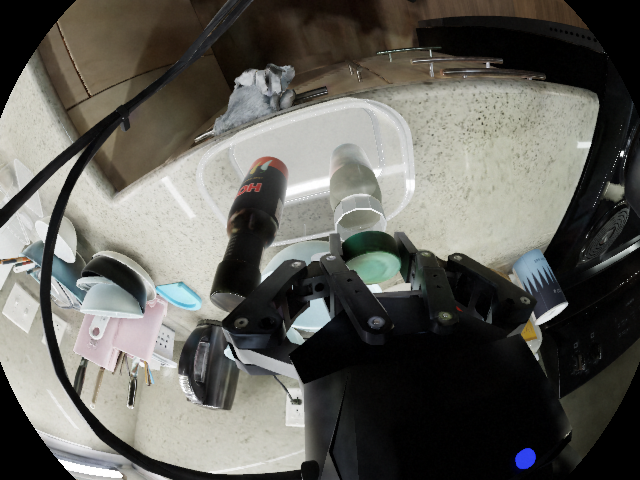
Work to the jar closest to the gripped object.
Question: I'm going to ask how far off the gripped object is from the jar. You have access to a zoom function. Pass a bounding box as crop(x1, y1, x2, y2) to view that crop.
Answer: crop(300, 180, 410, 290)
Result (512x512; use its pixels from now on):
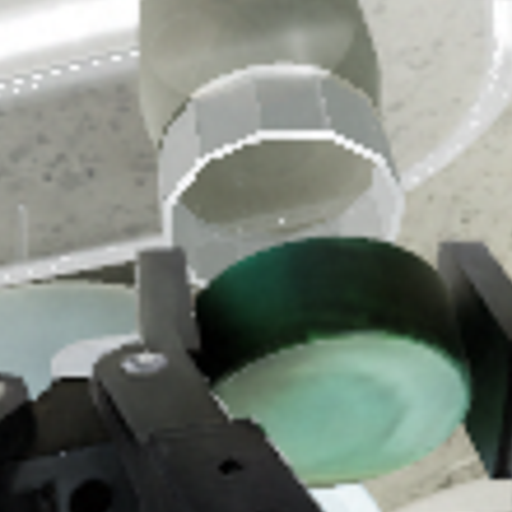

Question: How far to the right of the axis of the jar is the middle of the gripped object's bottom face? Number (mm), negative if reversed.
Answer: +2.1

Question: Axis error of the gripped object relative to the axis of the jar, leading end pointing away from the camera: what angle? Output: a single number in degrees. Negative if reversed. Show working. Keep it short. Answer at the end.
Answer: If it were straight, the gripped object would be seen about 51° from end-on
It's seen about 52° from end-on
Its tail end leans 52 - 51 = 1° further from the camera, so its leading end points nearer to the camera
=> -1

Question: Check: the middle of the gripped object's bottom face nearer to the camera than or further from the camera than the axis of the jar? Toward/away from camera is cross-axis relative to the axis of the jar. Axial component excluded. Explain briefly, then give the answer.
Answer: Leading end at (315, 326), jar at (283, 223)
Gap along the axis ≈ 9.4 mm
Pushed straight on, it lands at (307, 280)
Its miss has a component of 60.8 px further from the camera
Scale that way ≈ 4.49 px/mm
Offset = 60.8 / 4.49 = 13.5 mm
=> Further
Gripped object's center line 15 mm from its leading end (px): (329, 407)
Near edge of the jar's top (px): (266, 129)
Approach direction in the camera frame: [0.00, -0.73, 0.68]
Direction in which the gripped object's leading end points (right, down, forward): [0.00, -0.75, 0.66]
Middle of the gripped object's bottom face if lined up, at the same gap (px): (291, 269)
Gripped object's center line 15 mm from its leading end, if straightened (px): (328, 405)
